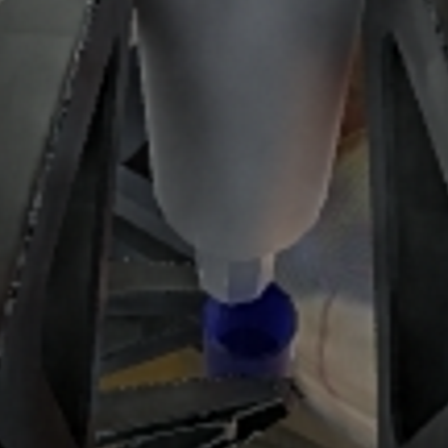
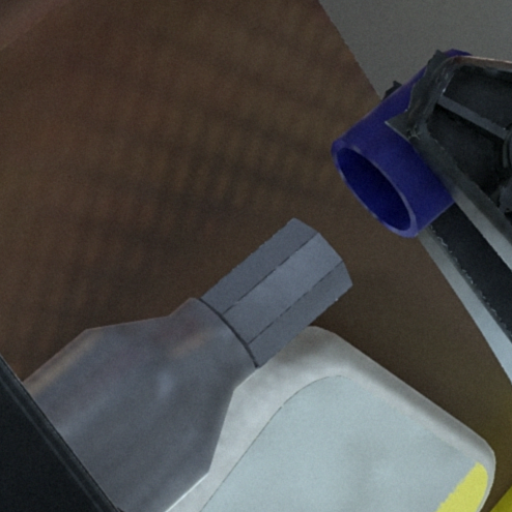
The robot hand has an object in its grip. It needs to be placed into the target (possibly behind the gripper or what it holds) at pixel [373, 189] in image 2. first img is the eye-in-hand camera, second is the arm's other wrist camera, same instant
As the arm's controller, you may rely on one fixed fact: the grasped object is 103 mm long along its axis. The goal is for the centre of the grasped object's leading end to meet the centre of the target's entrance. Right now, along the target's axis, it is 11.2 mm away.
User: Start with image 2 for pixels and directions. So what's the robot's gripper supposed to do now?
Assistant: Swing the object's tail end 4° away from the viewer, pivoting on its leading end. Shift the object 2.2 mm toward the top of the picture and 4.9 mm toward the viewer. Then guide it straight in.
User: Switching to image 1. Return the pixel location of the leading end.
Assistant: [234, 269]
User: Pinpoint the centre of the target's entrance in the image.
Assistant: [250, 318]
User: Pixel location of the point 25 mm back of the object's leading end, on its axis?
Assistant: [236, 204]
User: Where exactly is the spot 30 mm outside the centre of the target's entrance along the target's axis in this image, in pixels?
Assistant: [256, 237]
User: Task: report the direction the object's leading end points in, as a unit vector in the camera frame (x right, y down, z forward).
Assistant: [-0.03, 0.53, 0.85]
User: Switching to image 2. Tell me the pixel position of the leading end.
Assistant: [318, 254]
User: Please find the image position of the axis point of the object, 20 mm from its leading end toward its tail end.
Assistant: [217, 343]
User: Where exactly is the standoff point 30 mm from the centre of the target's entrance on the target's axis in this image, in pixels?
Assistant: [214, 321]
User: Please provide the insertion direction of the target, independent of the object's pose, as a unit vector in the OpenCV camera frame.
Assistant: [0.76, -0.61, 0.20]
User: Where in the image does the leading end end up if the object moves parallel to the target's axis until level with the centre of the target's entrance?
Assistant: [375, 207]
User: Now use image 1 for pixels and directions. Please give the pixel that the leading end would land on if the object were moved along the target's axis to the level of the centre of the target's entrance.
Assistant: [233, 298]
